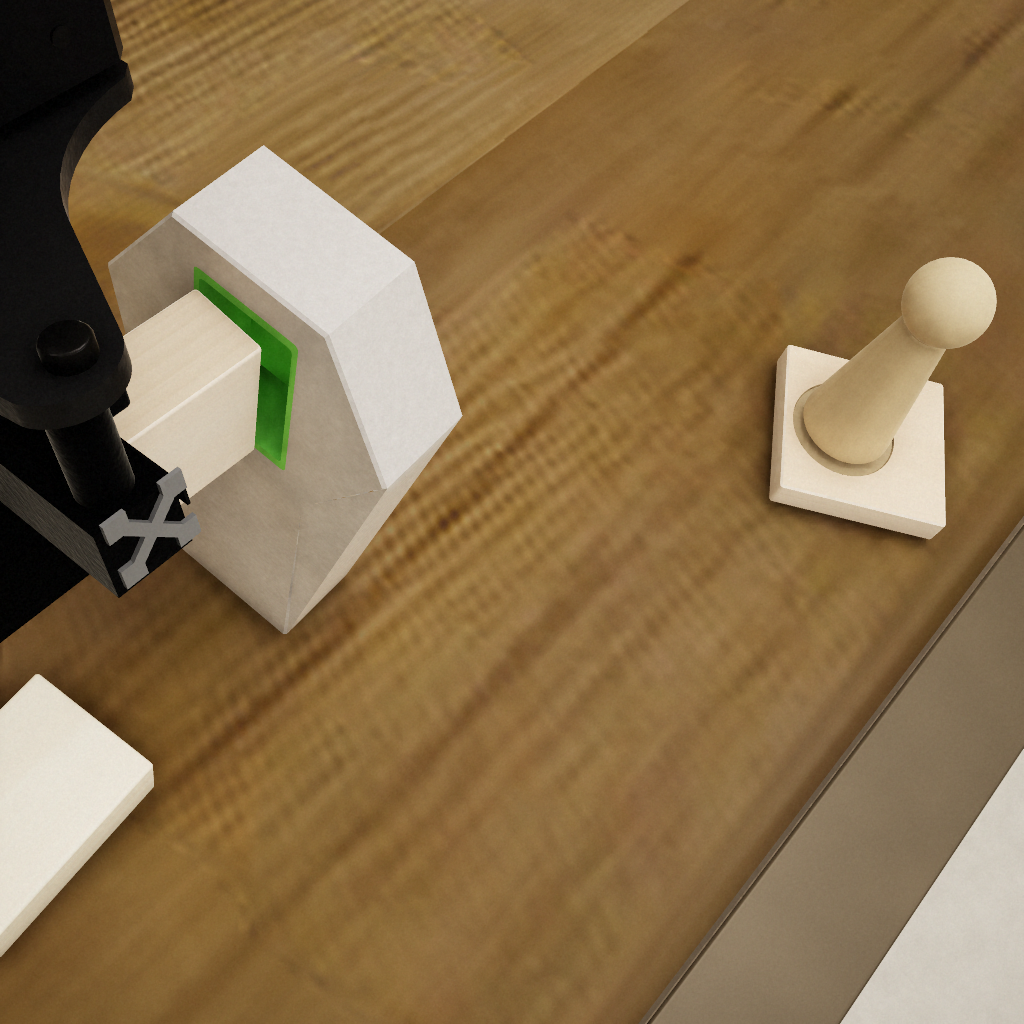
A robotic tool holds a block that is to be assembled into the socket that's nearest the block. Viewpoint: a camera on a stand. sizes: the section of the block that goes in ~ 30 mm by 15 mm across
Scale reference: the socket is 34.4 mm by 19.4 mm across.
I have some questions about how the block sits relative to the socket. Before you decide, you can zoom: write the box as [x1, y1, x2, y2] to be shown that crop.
[40, 110, 460, 530]
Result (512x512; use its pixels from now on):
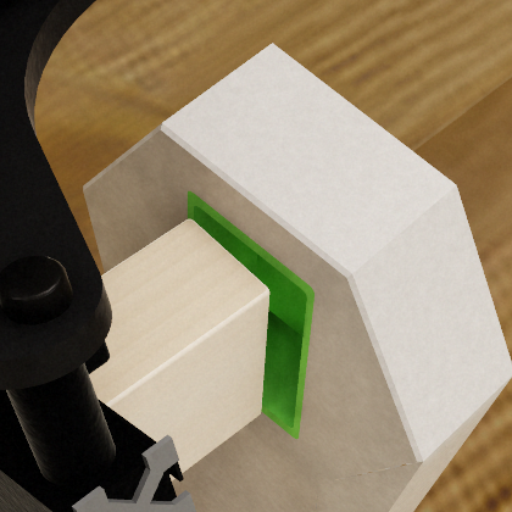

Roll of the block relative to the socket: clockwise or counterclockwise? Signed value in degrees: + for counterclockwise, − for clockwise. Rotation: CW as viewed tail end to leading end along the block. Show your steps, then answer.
Across its leading end, its midline runs from (190, 284) to (267, 355)
Matched to the socket, that would run from (190, 283) to (267, 355)
So it's rolled about 1° counterclockwise
Answer: +1

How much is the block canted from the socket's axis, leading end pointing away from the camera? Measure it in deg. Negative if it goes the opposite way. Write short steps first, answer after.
If it were straight, the block would be seen about 66° from end-on
It's seen about 67° from end-on
Its tail end leans 67 - 66 = 1° away from the camera, so its leading end points towards the camera
Answer: -1

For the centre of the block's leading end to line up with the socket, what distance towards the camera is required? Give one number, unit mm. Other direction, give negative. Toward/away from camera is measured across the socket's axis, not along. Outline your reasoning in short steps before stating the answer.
Leading end at (228, 319), socket at (246, 323)
Gap along the axis ≈ 2.6 mm
Pushed straight in, it lands at (242, 308)
Its miss has a component of 6.9 px towards the camera
Scale that way ≈ 3.12 px/mm
Offset = 6.9 / 3.12 = 2.2 mm
Answer: -2.2

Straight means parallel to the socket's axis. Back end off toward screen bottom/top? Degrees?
Toward screen top, 4°

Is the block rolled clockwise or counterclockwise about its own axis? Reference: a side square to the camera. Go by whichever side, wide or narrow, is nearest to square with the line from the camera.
Counterclockwise

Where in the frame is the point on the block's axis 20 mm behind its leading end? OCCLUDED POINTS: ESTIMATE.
(110, 403)

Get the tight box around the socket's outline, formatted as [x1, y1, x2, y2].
[193, 202, 307, 429]

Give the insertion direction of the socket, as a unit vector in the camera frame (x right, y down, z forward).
[0.60, -0.63, 0.48]

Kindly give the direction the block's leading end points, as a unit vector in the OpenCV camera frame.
[0.65, -0.58, 0.48]

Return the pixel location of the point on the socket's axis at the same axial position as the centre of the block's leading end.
(232, 334)
